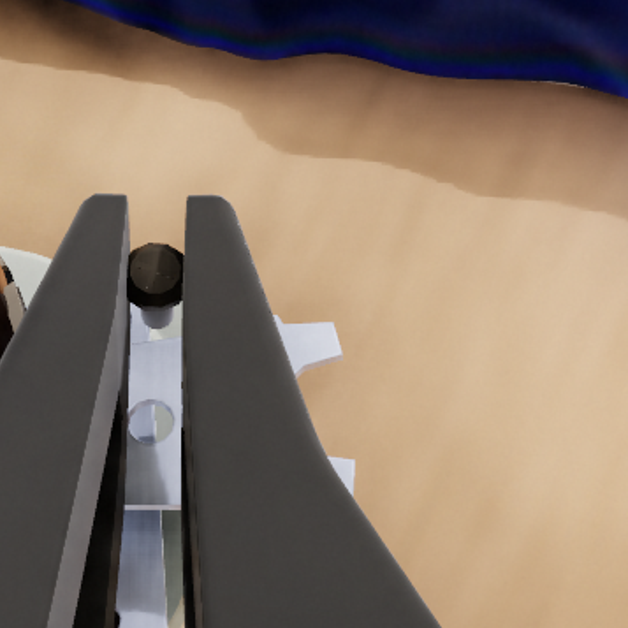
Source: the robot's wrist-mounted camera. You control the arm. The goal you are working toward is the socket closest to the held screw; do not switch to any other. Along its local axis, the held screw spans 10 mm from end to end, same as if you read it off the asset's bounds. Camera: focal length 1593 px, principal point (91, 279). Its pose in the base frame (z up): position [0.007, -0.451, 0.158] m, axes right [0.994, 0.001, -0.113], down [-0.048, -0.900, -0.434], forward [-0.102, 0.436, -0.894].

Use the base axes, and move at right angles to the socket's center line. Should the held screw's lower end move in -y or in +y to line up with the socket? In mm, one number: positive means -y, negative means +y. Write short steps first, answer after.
Move right ≈ -2.4 mm, along [0.99, 0.17, 0.00]
Move away from the camera ≈ -4.1 mm, along [-0.17, 0.99, 0.00]
y: -2.4 × 0.17 + -4.1 × 0.99 = -4.5 mm
=> 4.5
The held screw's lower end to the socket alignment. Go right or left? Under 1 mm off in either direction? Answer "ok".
left
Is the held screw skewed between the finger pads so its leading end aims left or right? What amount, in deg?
0 degrees
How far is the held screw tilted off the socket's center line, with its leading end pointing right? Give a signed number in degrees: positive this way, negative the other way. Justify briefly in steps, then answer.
Leading end at (157, 316)
10 mm back along its center line: (155, 269)
If it were straight, that would be at (147, 263)
The difference has a component of 6.0 px right
At about 12.84 px/mm, that's 6.0 / 12.84 = 0.5 mm
Its rear end leans asin(0.5 / 10) = 3° that way, so its leading end points left
=> -3
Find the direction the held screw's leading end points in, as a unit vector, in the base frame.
[-0.06, 0.06, -1.00]
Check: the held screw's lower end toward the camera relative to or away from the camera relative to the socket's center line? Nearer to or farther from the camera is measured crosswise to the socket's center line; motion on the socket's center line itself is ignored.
away
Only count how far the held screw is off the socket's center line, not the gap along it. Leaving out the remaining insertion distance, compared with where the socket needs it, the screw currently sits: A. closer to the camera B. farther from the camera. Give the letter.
B
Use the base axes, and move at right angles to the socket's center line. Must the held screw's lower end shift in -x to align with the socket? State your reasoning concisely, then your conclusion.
Move right ≈ -2.4 mm, along [0.99, 0.17, 0.00]
Move away from the camera ≈ -4.1 mm, along [-0.17, 0.99, 0.00]
x: -2.4 × 0.99 + -4.1 × -0.17 = -1.7 mm
=> yes
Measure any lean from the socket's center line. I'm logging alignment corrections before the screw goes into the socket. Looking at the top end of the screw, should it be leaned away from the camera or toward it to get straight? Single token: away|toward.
away
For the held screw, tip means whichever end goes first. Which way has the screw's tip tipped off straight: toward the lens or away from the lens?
Away from the lens, by 4°.
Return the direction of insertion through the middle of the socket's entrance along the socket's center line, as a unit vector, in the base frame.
[0.00, 0.00, -1.00]
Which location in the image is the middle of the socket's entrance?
(150, 421)
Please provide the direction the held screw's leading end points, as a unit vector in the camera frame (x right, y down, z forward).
[0.06, 0.38, 0.92]
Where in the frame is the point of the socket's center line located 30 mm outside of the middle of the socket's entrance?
(117, 275)
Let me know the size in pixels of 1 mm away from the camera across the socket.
10.4
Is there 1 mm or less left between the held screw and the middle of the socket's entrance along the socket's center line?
no
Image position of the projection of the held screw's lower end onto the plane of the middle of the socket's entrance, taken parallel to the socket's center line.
(168, 374)
